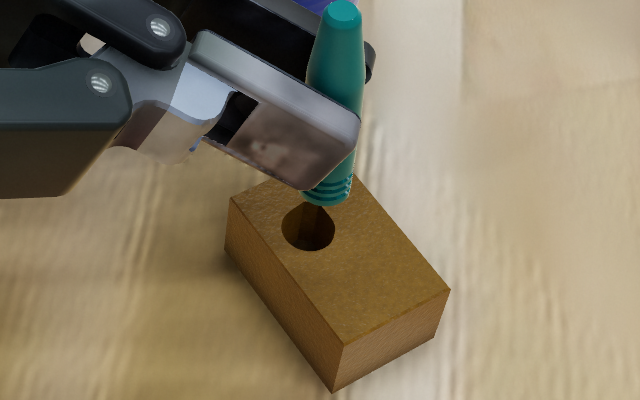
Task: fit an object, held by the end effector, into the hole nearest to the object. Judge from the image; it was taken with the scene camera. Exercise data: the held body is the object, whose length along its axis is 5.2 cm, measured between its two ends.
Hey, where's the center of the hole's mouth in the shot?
(308, 225)
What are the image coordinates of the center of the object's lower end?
(324, 183)
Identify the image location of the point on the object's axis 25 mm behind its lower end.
(333, 106)
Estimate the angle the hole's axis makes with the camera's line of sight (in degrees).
37°
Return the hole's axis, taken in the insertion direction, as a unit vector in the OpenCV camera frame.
[-0.12, 0.60, 0.79]
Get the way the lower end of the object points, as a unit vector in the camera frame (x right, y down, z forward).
[-0.06, 0.61, 0.79]
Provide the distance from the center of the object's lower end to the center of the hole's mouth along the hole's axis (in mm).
25.8 mm
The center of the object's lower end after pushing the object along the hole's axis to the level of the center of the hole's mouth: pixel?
(311, 251)
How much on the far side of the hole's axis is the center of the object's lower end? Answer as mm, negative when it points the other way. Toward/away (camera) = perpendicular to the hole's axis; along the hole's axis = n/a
-7.2
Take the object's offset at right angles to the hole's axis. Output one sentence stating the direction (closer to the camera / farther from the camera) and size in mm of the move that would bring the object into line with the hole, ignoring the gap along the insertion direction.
Move it 7.2 mm farther from the camera.
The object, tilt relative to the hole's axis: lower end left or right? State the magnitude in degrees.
Right, 3°
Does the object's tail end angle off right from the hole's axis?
No
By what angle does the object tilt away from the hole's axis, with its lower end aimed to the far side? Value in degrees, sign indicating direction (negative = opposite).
0
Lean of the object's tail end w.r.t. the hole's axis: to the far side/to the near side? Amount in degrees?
0°
